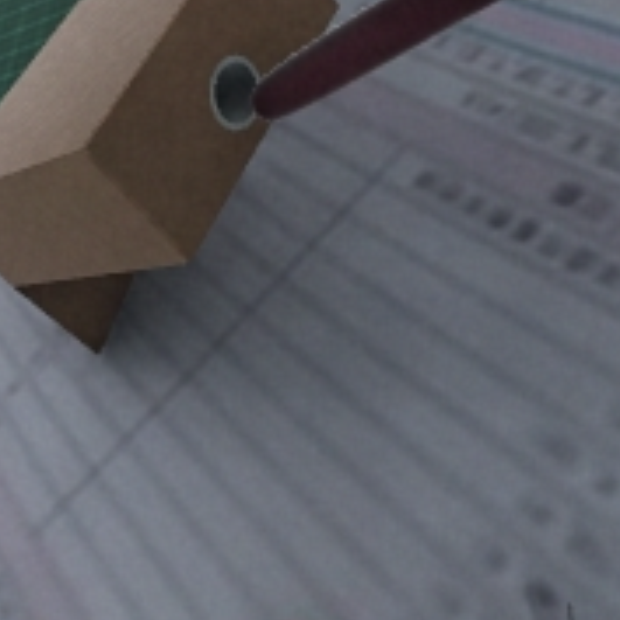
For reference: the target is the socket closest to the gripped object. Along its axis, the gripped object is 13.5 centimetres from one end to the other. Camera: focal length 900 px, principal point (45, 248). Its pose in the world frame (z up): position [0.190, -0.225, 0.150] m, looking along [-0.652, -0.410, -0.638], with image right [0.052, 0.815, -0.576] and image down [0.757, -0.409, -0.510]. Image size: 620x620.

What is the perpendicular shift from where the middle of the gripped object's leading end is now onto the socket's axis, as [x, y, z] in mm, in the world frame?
[-1.9, 0.5, 2.1]
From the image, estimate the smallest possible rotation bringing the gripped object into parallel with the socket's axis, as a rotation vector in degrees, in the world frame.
[-10, 6, 0]
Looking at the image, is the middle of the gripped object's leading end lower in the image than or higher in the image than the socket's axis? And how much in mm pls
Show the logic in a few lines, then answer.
Leading end at (262, 104), socket at (236, 92)
Gap along the axis ≈ 4.3 mm
Pushed straight in, it lands at (242, 110)
Its miss has a component of 18.6 px down in the image
Scale that way ≈ 6.44 px/mm
Offset = 18.6 / 6.44 = 2.9 mm
Answer: Lower, 2.9 mm
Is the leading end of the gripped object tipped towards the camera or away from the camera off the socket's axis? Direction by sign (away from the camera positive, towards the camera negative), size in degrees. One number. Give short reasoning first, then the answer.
If it were straight, the gripped object would be seen about 48° from end-on
It's seen about 40° from end-on
Its rear end leans 48 - 40 = 8° towards the camera, so its leading end points away from the camera
Answer: +8
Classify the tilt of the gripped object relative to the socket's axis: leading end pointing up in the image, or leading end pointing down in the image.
Down
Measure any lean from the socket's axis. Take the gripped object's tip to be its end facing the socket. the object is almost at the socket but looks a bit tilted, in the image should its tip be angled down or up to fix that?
its tip should be angled up.
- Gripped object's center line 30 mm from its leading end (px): (405, 18)
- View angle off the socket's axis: 47°
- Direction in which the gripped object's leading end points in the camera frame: [-0.36, 0.20, 0.91]
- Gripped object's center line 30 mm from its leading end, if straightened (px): (440, 46)
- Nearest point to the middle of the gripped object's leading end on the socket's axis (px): (256, 85)
